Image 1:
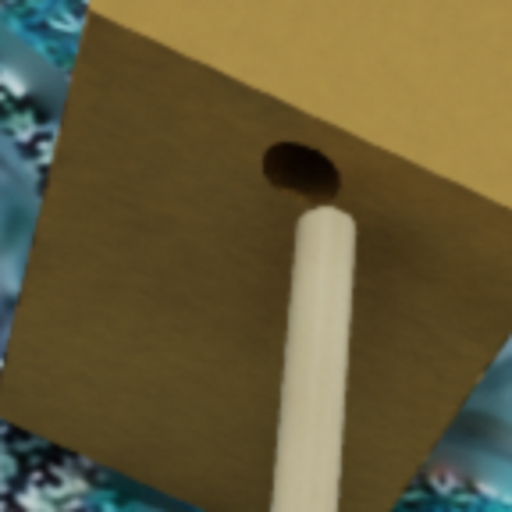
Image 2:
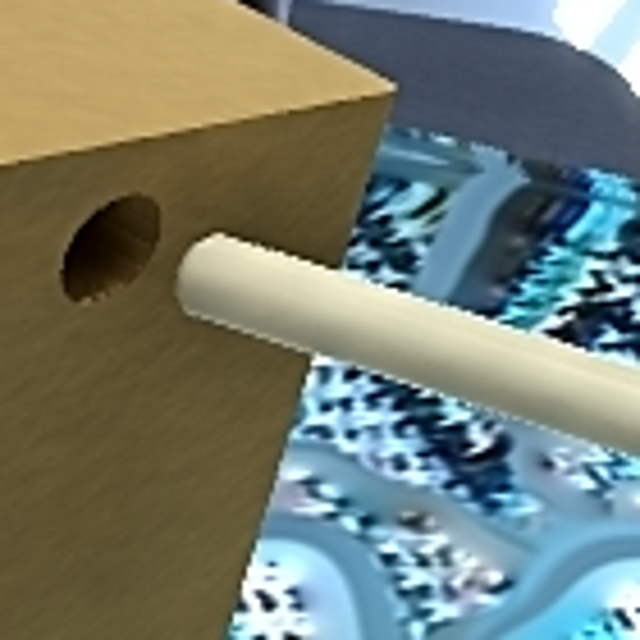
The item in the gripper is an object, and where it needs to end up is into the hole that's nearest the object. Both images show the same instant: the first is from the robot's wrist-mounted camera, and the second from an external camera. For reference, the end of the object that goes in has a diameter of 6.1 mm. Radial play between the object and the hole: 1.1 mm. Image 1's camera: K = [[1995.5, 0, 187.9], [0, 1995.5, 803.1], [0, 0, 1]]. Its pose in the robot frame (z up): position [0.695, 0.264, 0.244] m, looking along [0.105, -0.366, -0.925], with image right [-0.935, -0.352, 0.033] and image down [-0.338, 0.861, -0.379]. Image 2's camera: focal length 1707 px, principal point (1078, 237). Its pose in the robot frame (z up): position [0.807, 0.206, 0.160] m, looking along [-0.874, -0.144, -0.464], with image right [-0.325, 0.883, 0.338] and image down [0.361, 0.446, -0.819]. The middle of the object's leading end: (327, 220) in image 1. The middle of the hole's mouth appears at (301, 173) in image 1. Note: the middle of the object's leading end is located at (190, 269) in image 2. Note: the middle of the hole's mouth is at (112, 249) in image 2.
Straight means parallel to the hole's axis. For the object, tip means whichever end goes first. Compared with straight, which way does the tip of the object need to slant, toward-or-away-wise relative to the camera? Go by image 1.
Toward the camera

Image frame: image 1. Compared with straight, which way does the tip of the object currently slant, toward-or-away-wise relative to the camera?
Away from the camera

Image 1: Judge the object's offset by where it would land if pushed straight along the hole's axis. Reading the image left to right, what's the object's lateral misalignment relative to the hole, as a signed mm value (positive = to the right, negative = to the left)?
+4.3 mm

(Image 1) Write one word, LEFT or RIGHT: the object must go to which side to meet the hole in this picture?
LEFT

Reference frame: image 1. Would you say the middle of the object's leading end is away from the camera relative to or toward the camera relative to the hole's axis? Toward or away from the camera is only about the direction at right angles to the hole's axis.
Away

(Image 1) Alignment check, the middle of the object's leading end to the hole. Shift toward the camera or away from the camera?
Toward

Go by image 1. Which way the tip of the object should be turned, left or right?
It should be turned to the right.

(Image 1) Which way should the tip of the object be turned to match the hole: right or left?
Right
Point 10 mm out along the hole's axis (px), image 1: (267, 248)
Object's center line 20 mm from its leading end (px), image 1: (314, 384)
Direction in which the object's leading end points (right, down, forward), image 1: [0.09, -0.91, 0.40]
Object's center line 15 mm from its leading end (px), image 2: (398, 335)
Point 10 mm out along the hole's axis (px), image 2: (231, 315)
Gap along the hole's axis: 3.0 mm
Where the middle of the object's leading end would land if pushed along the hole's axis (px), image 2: (156, 250)
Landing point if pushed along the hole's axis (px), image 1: (336, 198)

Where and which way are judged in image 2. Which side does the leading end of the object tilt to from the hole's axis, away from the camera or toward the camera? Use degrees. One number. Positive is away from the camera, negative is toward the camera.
-11
